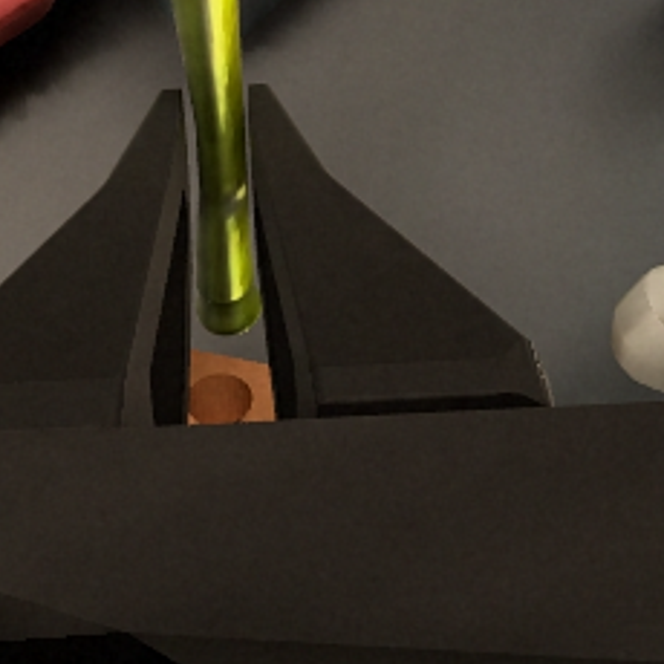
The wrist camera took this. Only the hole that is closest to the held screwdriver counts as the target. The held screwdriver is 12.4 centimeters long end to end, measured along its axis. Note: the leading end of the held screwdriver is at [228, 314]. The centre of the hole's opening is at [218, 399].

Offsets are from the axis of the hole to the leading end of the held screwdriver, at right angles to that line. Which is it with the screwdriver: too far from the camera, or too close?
Too close to the camera, 1.7 mm.

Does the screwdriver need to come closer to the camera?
No.

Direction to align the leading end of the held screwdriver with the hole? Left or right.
Left

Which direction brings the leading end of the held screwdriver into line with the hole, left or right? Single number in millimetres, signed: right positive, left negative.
-2.8

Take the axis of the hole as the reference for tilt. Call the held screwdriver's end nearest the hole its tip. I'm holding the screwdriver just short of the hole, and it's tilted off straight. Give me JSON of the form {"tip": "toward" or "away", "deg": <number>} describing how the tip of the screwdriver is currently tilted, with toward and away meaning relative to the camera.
{"tip": "away", "deg": 6}

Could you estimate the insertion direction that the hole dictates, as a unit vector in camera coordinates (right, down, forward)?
[0.06, 0.79, 0.61]

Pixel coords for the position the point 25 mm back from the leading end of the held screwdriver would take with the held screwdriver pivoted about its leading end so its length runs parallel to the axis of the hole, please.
[219, 191]

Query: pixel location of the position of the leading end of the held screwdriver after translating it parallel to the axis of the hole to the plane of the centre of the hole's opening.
[235, 405]
